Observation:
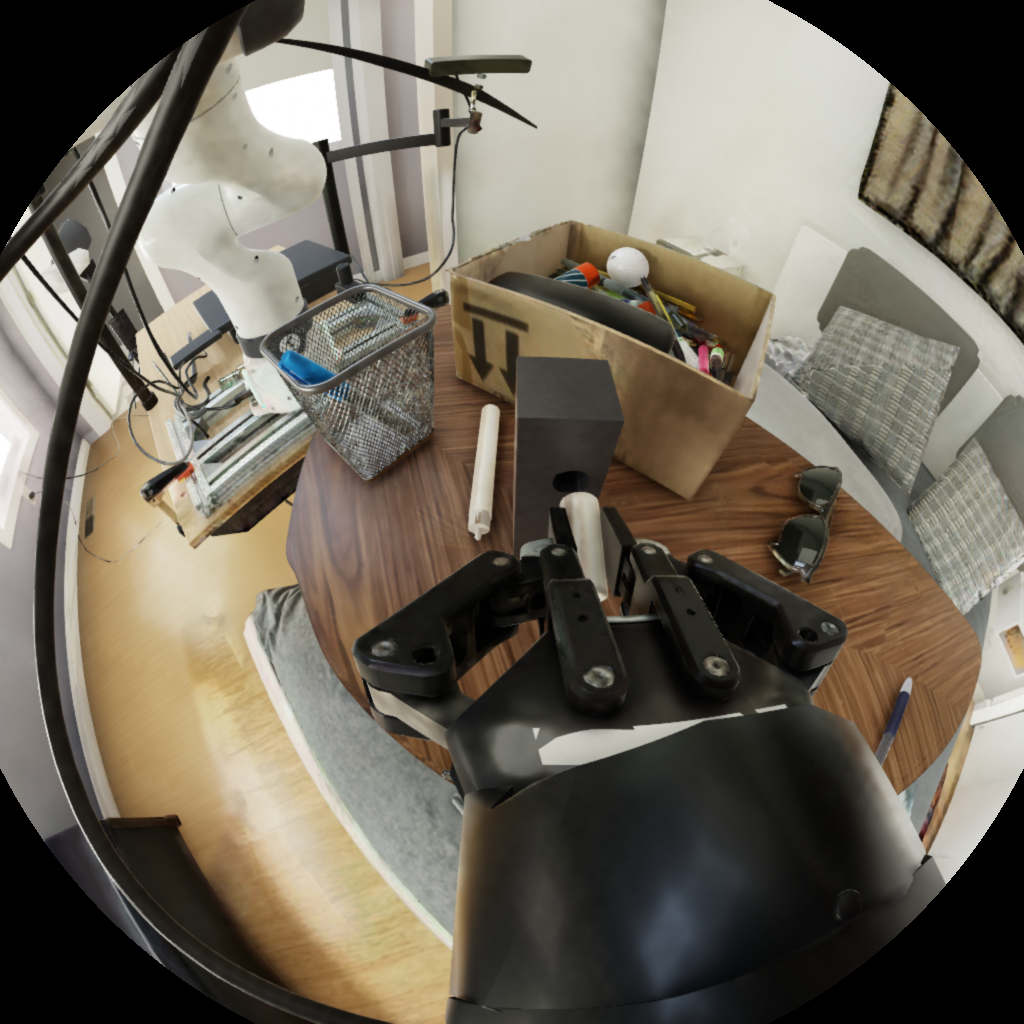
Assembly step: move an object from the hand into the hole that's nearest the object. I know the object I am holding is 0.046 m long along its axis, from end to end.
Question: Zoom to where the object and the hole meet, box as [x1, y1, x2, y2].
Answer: [480, 420, 650, 590]
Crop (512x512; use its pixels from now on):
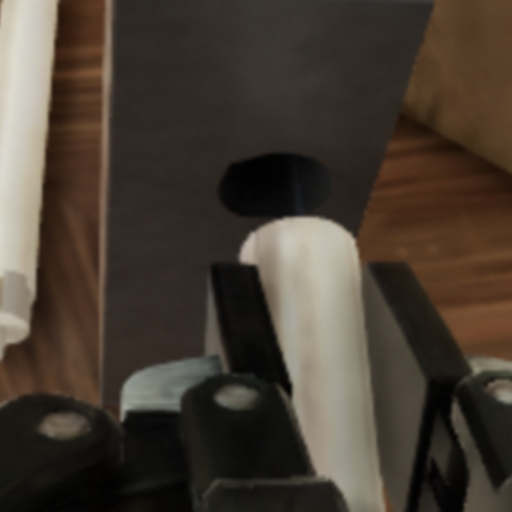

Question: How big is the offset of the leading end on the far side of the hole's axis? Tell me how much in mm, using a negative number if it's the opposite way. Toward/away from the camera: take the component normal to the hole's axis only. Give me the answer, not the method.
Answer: -4.1

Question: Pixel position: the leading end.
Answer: [295, 244]

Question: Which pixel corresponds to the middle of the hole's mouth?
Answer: [274, 187]

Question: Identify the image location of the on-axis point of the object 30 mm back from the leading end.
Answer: [312, 430]

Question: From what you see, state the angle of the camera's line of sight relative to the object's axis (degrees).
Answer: 58°

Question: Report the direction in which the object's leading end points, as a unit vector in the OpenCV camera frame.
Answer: [0.00, -0.86, 0.51]

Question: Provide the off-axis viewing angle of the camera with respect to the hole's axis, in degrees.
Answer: 54°

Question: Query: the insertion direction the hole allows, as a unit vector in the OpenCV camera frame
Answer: [0.00, -0.85, 0.53]

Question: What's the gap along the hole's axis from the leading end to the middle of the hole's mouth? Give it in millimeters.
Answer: 13.8 mm

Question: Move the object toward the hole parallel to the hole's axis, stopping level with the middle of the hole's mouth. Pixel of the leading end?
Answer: [287, 170]
